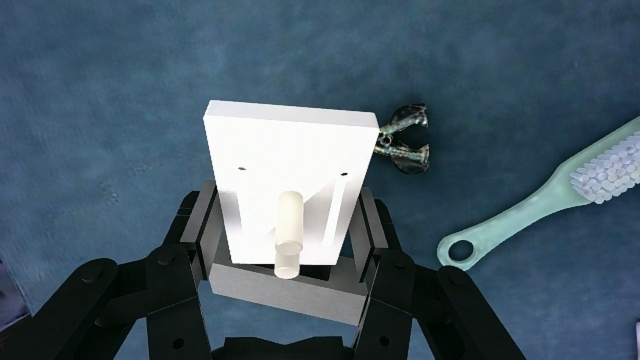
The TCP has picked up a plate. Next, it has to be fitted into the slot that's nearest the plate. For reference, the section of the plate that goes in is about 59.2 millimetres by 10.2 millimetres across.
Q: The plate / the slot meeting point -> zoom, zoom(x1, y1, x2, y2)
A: zoom(100, 30, 400, 330)
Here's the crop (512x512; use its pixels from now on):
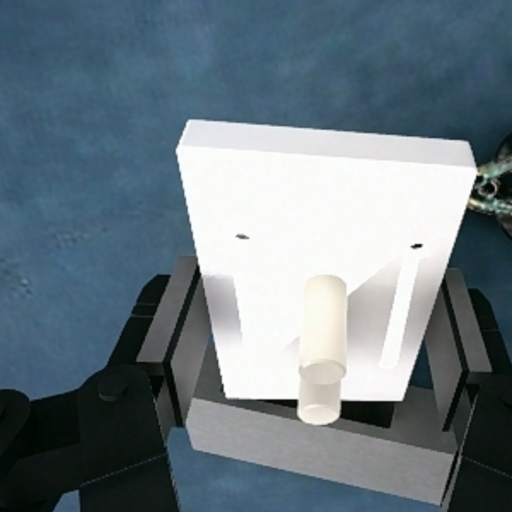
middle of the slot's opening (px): (309, 395)
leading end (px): (316, 386)
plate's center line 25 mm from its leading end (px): (319, 346)
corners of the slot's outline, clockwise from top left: (232, 364), (397, 399), (391, 429), (218, 391)
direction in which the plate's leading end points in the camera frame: [-0.12, 0.69, 0.72]
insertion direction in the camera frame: [-0.10, 0.74, 0.66]
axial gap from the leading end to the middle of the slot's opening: 6 mm
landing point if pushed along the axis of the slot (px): (316, 395)
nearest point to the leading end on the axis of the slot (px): (309, 386)
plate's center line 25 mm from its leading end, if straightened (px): (318, 340)
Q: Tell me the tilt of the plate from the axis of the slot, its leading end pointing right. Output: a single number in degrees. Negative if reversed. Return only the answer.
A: -1
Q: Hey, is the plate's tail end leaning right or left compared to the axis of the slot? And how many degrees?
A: 1° right
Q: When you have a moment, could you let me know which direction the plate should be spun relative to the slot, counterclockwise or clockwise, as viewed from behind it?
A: Clockwise
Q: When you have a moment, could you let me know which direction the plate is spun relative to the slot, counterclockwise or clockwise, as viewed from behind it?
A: Counterclockwise
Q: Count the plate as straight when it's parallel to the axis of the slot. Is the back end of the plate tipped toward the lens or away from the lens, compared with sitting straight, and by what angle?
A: Toward the lens, 5°
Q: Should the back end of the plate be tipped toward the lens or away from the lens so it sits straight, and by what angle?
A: Away from the lens, 5°
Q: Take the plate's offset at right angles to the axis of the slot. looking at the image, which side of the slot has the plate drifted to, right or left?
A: right
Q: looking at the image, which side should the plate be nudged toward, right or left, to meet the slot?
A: left
